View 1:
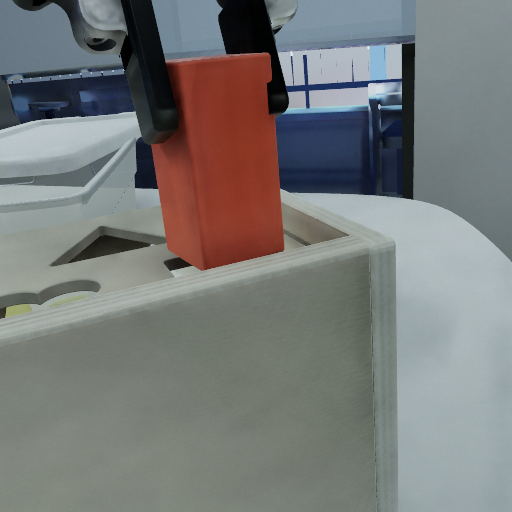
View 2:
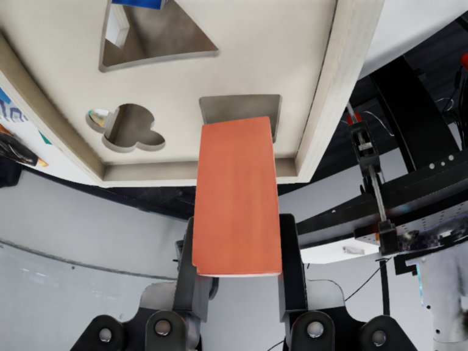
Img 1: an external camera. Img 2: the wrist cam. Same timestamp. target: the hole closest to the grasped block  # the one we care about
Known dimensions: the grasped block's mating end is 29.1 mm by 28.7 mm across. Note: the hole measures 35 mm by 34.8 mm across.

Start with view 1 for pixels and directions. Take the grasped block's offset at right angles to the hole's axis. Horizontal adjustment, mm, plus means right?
-0.7 mm
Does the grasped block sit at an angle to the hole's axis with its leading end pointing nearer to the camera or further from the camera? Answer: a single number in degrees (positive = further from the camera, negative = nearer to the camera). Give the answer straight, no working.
0
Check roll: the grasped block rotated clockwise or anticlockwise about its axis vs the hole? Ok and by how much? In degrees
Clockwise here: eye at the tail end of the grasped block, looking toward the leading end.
9 degrees anticlockwise
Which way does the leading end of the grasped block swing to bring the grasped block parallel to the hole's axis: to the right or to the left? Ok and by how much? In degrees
1 degree right
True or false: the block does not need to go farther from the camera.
False
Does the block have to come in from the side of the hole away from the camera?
No
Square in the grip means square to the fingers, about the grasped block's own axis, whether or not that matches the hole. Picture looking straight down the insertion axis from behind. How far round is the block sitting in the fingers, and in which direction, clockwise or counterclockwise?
7° counterclockwise
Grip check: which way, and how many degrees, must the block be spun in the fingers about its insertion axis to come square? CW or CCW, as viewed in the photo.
CW 7°
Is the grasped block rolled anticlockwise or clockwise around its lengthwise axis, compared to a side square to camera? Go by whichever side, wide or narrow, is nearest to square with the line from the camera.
Anticlockwise
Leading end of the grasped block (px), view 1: (224, 251)
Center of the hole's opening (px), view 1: (224, 265)
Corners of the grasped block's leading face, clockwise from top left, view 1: (166, 250), (240, 230), (286, 251), (206, 276)
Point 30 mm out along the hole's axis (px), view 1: (213, 178)
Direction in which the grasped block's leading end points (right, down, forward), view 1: [0.08, 0.93, 0.36]
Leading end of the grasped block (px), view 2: (240, 139)
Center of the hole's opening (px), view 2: (241, 122)
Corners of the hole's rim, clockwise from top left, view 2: (198, 97), (282, 94), (275, 143), (209, 145)
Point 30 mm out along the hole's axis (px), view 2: (242, 180)
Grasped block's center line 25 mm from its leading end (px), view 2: (242, 188)
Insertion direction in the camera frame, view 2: [0.00, -0.89, 0.46]
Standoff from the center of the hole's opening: 6.5 mm
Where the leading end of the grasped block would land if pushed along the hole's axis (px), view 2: (240, 128)
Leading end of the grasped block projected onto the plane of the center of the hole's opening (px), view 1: (227, 269)
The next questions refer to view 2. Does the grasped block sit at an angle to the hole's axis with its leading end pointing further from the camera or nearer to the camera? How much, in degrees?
1 degree nearer
